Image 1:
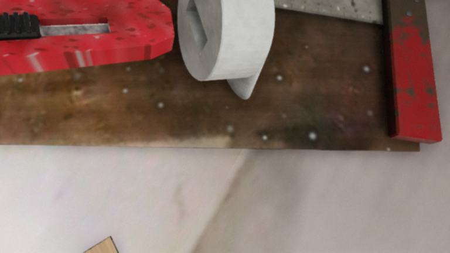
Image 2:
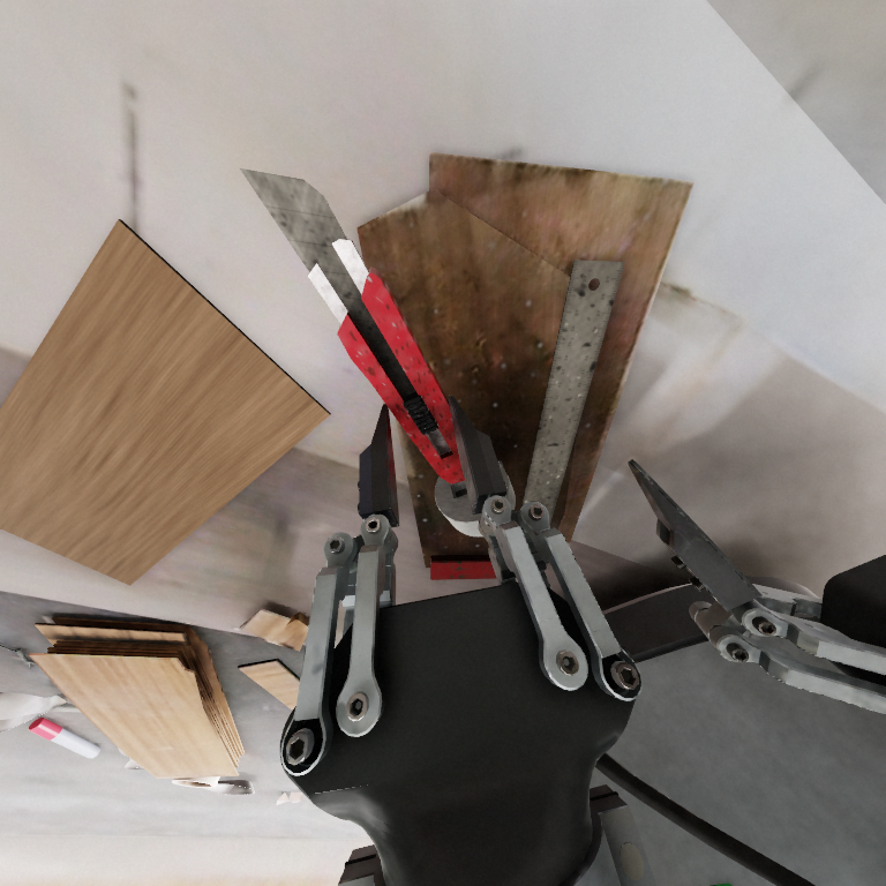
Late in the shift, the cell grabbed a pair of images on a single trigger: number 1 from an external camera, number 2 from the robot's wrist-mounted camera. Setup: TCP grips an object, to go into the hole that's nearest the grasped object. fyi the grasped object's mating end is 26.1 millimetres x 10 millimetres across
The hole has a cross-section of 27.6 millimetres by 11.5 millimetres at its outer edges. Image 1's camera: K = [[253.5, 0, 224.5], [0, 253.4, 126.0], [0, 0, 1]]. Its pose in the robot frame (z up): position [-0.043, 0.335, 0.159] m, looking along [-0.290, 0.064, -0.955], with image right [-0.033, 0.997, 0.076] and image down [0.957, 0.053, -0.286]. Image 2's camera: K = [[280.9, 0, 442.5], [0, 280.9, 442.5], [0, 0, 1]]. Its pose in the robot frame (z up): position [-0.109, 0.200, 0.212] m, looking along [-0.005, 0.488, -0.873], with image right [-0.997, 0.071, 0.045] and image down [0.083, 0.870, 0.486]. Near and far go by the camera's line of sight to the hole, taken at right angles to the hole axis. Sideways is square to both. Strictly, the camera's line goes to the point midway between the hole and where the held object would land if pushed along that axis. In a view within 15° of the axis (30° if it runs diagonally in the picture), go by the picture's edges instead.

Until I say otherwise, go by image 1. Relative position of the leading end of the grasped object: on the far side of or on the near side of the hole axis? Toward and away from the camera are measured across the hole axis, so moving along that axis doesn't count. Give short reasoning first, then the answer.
Image 1: leading end at [171, 25], hole at [195, 24]
Image 2: leading end at [465, 474], hole at [469, 485]
Let g be the gap along the axis, d the offset away from image 1's camera, and s the offset downward in image 1
s ≈ 0.8 mm
In image 1 it looks 11.5 mm out along the axis: 0.92 g + 0.39 d = 11.5
In image 2 it looks 0.9 mm across the axis (right is positive): 0.81 d - 0.59 s = 0.9
Solving: g = 11.8 mm, d = 1.7 mm
Final answer: Far side
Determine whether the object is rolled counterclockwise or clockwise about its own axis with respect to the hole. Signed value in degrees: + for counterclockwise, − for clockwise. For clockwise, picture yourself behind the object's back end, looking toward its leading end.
1
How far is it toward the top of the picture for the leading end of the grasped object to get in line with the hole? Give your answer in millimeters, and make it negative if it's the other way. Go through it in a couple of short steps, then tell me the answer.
Leading end at [171, 25], hole at [195, 24]
Gap along the axis ≈ 11.7 mm
Pushed straight in, it lands at [194, 26]
Its miss has a component of 1.8 px toward the bottom of the picture
Scale that way ≈ 2.17 px/mm
Offset = 1.8 / 2.17 = 0.8 mm
Final answer: 0.8
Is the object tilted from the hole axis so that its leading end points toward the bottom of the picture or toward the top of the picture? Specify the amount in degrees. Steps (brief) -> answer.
Leading end at [171, 25]
50 mm back along its center line: [49, 30]
If it were straight, that would be at [46, 21]
The difference has a component of 9.5 px toward the bottom of the picture
At about 2.79 px/mm, that's 9.5 / 2.79 = 3.4 mm
Its back end leans asin(3.4 / 50) = 4° that way, so its leading end points toward the top of the picture
Final answer: Up, 4 deg
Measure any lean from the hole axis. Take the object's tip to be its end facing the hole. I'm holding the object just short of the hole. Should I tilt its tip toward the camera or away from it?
Away from the camera.
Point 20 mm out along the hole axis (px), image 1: [155, 23]
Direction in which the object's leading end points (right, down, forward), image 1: [0.90, -0.20, 0.40]
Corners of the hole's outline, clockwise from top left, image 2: [450, 485], [485, 472], [490, 485], [453, 499]
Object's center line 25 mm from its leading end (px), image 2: [451, 452]
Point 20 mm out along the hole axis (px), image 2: [461, 471]
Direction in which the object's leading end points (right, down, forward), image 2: [0.39, 0.64, 0.67]
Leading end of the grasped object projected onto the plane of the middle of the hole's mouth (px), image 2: [469, 483]
